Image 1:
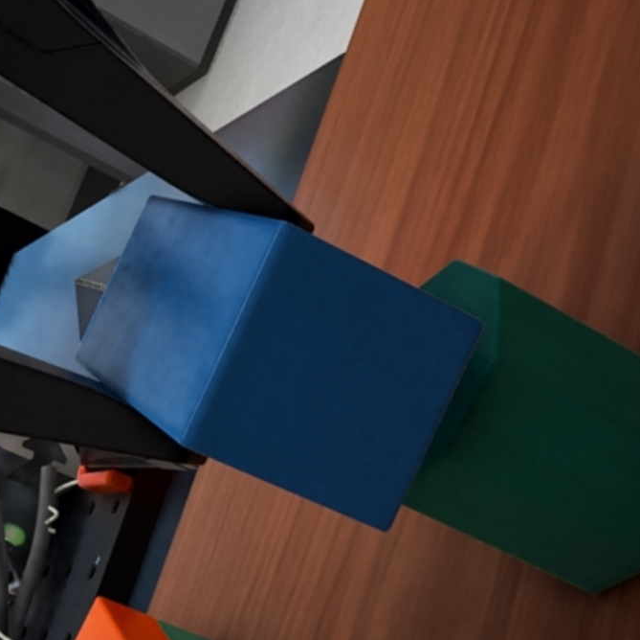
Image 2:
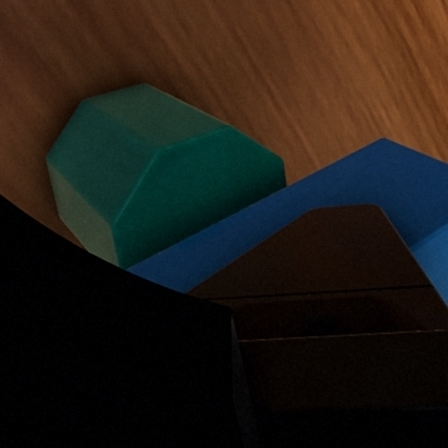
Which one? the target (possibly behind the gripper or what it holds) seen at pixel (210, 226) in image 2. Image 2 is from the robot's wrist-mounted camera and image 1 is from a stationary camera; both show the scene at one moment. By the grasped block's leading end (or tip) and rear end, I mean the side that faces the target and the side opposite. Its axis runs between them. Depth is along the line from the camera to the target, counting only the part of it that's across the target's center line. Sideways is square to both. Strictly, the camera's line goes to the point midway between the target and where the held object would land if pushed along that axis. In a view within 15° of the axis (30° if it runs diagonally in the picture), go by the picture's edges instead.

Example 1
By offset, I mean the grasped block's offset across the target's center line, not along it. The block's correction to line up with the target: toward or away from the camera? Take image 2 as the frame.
Toward
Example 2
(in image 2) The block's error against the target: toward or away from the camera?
Away
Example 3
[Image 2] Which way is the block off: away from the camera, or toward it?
away
